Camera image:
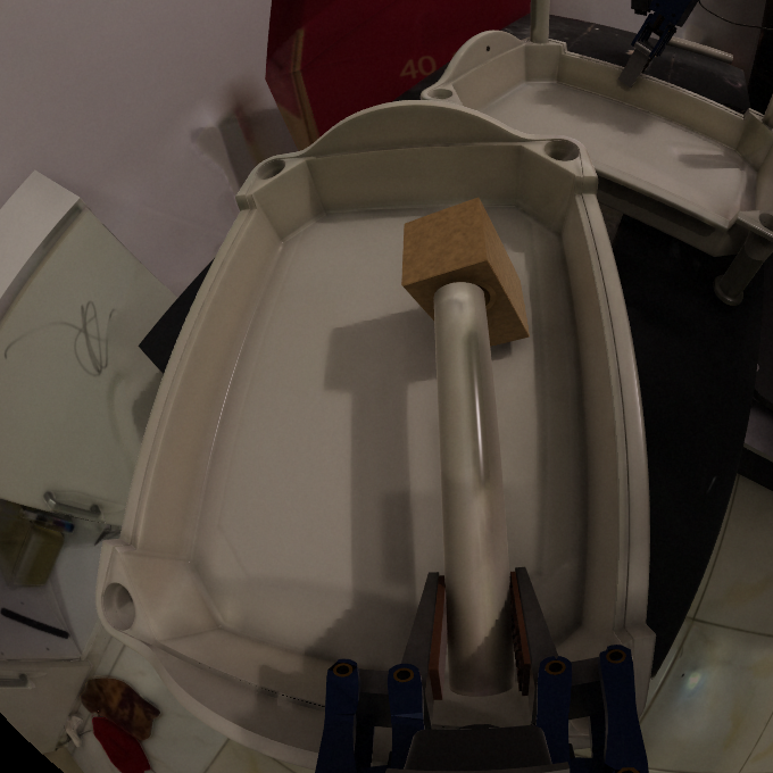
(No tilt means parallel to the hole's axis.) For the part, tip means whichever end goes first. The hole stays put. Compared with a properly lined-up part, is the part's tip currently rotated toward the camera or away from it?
The tip is rotated 2° toward the camera.
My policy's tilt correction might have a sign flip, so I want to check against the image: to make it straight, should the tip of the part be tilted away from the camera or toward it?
The tip should be tilted away from the camera.
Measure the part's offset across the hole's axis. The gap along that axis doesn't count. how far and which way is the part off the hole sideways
3.2 mm left
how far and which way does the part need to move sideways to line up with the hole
3.2 mm right
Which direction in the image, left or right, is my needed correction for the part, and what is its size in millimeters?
Right, 3.2 mm
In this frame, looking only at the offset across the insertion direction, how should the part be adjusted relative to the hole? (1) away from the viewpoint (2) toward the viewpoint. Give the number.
1
